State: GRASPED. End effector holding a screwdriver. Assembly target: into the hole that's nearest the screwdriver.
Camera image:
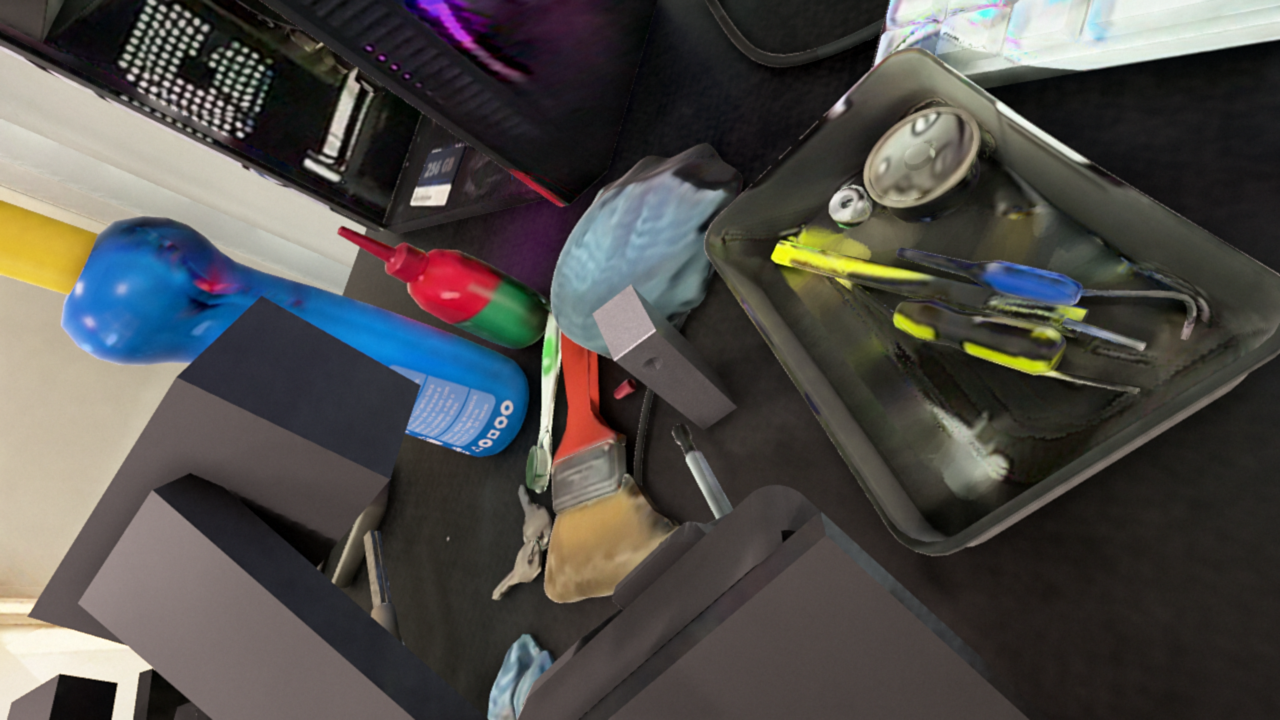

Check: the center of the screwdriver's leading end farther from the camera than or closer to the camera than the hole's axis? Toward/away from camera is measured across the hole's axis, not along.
farther
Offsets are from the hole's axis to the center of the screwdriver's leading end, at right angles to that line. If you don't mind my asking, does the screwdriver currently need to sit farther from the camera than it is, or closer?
closer
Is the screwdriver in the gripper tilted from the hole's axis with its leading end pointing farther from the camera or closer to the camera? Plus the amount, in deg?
farther, 11°
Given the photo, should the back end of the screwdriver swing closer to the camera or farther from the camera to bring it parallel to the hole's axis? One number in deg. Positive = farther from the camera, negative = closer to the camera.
11
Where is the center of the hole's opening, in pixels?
x=652, y=364
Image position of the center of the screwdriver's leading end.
x=679, y=428
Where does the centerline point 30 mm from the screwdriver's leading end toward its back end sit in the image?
x=711, y=489
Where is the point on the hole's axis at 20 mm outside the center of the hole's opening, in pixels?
x=672, y=404
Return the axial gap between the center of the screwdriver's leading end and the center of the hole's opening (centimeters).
2.50 cm
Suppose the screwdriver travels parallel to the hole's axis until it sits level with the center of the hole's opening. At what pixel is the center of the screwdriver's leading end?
x=654, y=379
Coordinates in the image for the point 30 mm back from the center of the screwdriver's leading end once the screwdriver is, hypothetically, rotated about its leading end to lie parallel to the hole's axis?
x=713, y=497
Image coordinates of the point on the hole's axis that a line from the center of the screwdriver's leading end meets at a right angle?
x=677, y=414
